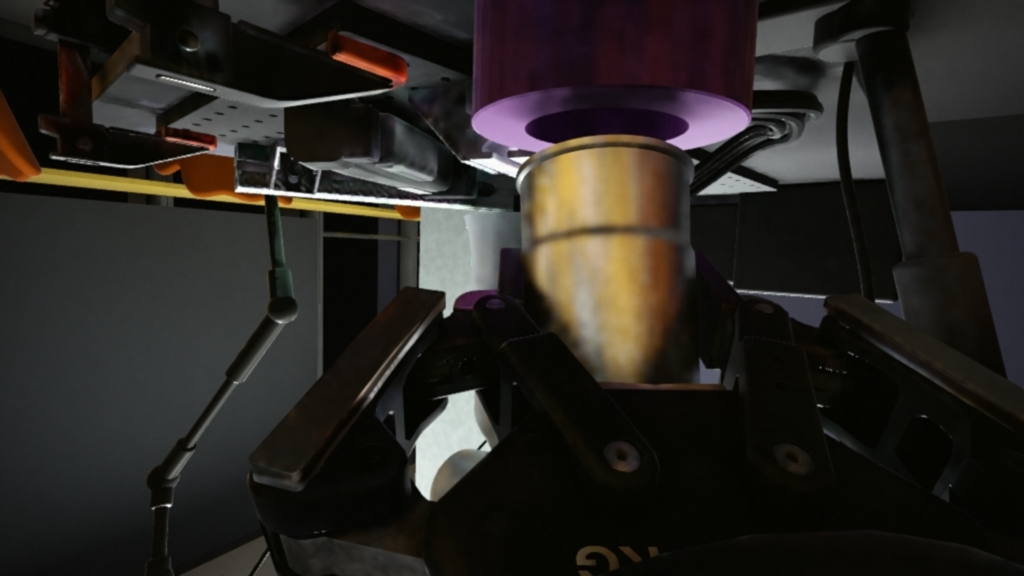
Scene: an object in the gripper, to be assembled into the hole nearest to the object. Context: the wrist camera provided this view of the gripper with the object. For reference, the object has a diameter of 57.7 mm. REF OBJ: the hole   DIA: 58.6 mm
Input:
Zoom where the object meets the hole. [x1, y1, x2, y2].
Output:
[420, 0, 900, 480]
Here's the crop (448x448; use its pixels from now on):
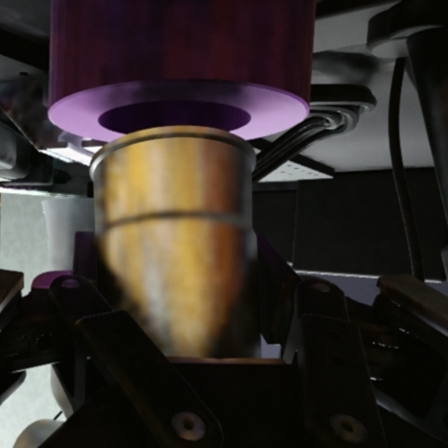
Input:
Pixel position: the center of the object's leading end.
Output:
(170, 167)
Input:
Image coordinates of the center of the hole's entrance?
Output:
(172, 122)
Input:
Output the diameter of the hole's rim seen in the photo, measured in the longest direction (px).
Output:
153 px
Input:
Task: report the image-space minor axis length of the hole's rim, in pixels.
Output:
38 px
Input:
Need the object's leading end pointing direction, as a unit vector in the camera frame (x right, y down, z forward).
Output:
[0.02, -0.98, 0.22]
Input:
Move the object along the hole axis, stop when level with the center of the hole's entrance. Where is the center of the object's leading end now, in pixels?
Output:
(172, 109)
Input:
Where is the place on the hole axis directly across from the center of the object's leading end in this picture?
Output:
(169, 174)
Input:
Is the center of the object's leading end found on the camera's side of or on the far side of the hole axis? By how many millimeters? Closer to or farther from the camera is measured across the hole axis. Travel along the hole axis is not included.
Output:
Camera's side, 18.1 mm
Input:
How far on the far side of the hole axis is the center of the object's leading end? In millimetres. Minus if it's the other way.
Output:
-18.1
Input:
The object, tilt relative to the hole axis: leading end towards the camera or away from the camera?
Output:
Away
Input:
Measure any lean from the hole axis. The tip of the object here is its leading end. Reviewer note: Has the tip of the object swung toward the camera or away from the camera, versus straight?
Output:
The tip has swung 16.2° away from the camera.
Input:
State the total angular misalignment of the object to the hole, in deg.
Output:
16.6°
